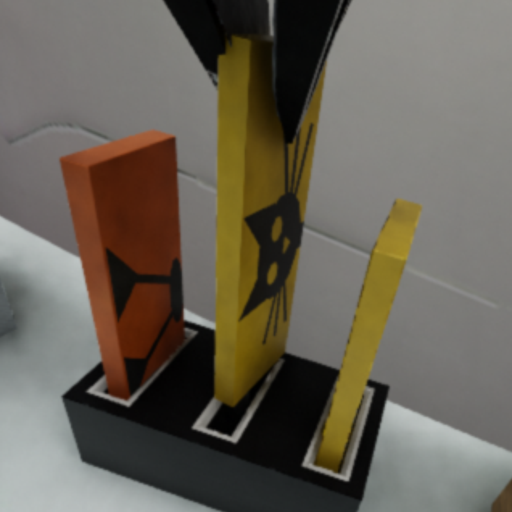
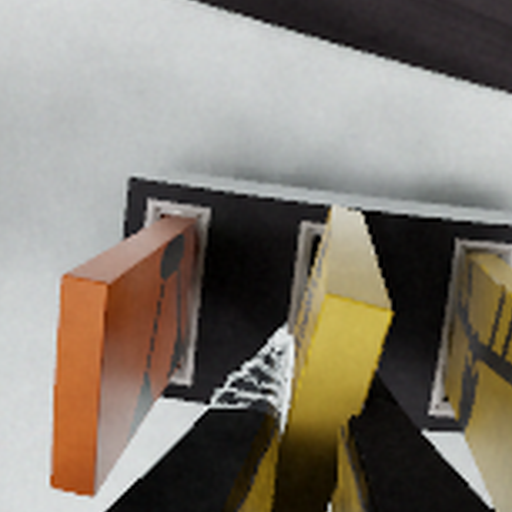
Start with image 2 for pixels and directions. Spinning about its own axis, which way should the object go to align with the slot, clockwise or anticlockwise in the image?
It should go anticlockwise.

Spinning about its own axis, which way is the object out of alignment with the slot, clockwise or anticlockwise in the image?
It's out clockwise.

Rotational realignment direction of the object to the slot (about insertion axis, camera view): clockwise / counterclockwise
counterclockwise

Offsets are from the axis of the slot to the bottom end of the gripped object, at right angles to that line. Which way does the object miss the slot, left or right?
right

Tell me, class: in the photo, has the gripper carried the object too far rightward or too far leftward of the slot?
It has carried it too far rightward.

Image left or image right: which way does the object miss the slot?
Image right

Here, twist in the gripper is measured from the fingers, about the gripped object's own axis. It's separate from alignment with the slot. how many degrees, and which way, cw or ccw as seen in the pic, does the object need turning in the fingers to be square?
13° ccw

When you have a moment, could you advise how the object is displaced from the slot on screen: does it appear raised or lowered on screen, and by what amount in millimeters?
Raised, 8.0 mm

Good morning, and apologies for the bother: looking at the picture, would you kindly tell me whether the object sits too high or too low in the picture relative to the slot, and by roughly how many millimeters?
Too high, by 8.0 mm
